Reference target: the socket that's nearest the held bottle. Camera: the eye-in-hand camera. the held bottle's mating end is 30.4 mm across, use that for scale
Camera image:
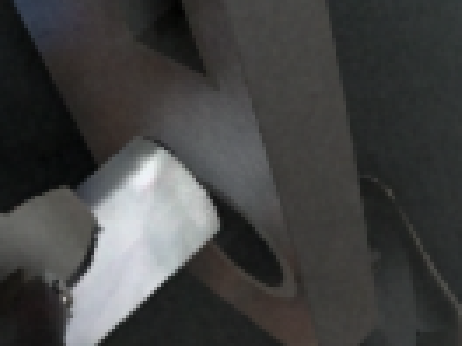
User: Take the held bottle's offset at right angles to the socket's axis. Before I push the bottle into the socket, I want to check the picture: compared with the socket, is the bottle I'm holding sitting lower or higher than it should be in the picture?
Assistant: higher

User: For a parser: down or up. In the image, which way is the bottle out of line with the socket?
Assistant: up

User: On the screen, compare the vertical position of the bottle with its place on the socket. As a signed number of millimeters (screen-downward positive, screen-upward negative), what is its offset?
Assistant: -20 mm
